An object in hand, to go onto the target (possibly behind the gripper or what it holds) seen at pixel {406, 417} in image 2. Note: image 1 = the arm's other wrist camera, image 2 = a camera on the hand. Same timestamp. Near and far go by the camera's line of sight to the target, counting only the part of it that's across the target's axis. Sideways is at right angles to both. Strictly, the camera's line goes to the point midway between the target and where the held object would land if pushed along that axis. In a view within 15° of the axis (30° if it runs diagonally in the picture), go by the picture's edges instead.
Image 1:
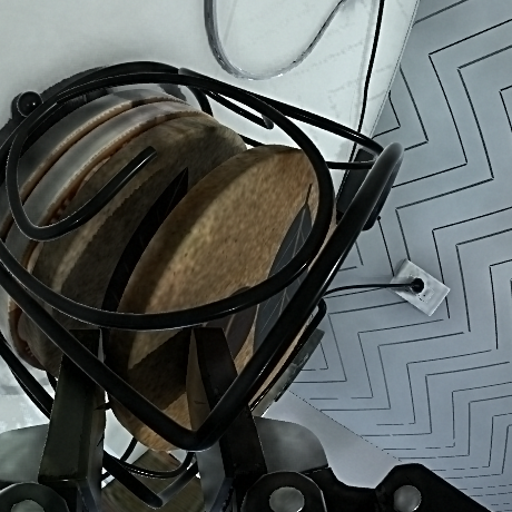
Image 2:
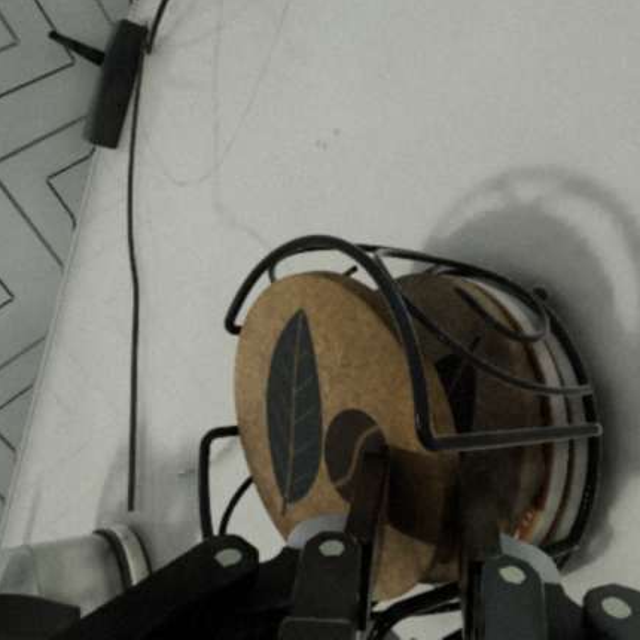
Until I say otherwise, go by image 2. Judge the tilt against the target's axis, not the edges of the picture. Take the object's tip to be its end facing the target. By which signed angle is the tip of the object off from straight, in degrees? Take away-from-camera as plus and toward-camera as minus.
+2°
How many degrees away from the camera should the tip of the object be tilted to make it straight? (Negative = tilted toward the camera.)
-2°
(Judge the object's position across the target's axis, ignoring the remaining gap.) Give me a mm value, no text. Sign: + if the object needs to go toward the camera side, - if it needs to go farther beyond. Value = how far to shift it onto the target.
4
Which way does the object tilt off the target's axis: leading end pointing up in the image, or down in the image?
Up
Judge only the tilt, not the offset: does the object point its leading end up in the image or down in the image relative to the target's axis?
Up
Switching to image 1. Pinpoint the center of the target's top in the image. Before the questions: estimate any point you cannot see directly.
(165, 270)
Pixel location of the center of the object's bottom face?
(238, 305)
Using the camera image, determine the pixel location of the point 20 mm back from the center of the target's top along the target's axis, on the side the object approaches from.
(214, 305)
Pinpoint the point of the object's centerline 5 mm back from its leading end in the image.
(251, 312)
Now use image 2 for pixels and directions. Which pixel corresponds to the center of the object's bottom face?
(338, 423)
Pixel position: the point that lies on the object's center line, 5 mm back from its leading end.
(326, 429)
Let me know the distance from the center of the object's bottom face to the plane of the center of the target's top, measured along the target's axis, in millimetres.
26 mm
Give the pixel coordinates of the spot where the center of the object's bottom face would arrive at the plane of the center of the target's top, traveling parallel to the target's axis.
(398, 421)
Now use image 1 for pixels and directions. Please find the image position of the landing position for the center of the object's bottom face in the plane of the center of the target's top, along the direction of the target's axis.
(173, 260)
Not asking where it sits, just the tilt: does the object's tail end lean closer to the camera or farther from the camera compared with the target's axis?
Closer
